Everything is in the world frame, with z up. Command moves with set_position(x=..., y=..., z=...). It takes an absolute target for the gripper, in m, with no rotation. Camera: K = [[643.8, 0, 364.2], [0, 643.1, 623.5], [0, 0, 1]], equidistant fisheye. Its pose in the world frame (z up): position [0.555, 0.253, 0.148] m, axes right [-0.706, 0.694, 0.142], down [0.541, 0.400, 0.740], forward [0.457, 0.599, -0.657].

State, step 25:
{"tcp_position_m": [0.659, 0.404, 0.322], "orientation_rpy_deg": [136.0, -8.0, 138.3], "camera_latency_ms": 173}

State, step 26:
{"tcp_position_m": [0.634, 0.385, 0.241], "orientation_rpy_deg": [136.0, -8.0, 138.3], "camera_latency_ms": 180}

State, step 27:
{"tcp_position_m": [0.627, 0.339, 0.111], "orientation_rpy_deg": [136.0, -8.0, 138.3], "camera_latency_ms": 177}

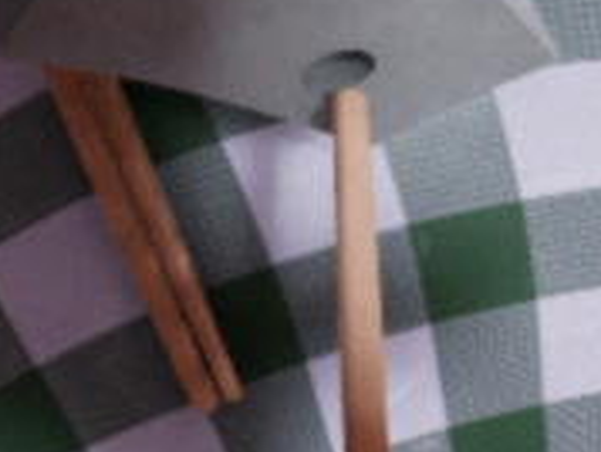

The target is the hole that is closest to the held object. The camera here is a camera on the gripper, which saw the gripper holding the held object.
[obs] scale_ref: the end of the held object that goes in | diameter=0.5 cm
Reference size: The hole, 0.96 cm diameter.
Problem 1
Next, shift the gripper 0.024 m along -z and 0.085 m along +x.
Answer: set_position(x=0.712, y=0.339, z=0.087)
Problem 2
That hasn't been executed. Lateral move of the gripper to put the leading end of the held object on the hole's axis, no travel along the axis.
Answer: set_position(x=0.627, y=0.338, z=0.113)
